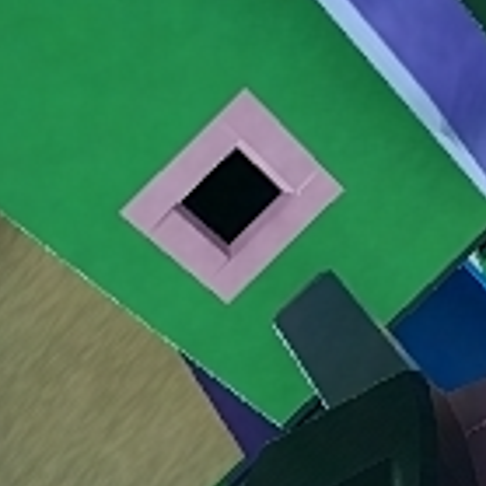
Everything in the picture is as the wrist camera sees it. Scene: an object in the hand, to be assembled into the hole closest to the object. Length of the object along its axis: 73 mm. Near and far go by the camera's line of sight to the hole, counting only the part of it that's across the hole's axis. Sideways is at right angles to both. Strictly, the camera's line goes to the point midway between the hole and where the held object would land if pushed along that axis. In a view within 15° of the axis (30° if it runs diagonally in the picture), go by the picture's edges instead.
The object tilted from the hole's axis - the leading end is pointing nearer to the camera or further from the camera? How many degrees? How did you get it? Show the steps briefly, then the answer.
If it were straight, the object would be seen about 41° from end-on
It's seen about 27° from end-on
Its tail end leans 41 - 27 = 14° nearer to the camera, so its leading end points further from the camera
Answer: Further, 14°
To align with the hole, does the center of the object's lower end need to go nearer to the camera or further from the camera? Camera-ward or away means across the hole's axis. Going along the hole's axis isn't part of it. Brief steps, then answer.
Leading end at [317, 309], hole at [236, 200]
Gap along the axis ≈ 25.7 mm
Pushed straight in, it lands at [242, 217]
Its miss has a component of 17.1 px further from the camera
Scale that way ≈ 5.78 px/mm
Offset = 17.1 / 5.78 = 3.0 mm
Answer: Nearer
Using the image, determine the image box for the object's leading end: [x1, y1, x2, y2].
[272, 265, 362, 352]
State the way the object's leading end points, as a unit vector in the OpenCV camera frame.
[-0.30, -0.38, 0.88]
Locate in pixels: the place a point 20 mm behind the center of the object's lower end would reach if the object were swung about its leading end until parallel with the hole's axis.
[387, 396]
